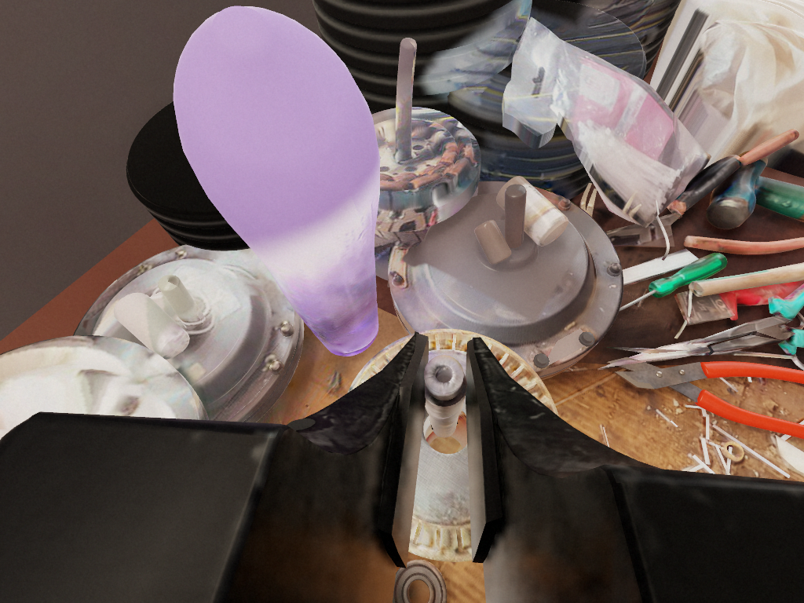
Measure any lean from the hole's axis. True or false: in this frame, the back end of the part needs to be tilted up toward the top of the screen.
True
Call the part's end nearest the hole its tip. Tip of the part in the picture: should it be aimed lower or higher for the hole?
lower
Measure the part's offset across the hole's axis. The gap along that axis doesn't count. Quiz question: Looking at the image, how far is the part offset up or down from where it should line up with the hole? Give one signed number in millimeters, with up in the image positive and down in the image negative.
+1.7 mm
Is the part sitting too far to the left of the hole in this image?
Yes
